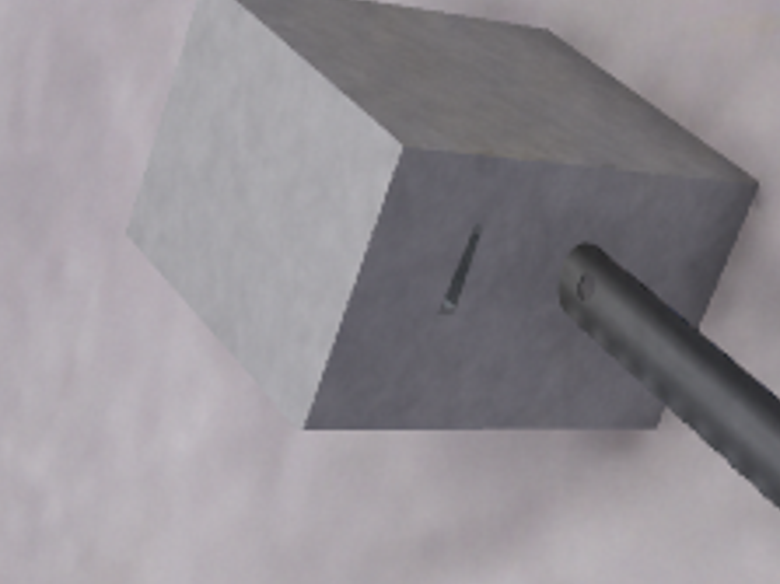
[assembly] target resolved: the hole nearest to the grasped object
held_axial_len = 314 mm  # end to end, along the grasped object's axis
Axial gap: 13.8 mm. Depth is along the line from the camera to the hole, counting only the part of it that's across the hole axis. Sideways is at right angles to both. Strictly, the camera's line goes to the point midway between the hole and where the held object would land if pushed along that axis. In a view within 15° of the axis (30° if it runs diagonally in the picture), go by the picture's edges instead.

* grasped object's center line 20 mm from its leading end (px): (639, 330)
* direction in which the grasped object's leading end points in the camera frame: [-0.46, -0.42, 0.79]
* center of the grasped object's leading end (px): (564, 265)
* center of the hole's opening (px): (463, 270)
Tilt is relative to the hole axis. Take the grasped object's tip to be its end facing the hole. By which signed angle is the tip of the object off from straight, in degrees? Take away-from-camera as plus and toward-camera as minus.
+8°
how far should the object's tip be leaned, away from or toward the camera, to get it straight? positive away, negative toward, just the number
-8°
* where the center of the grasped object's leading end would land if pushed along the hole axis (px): (509, 217)
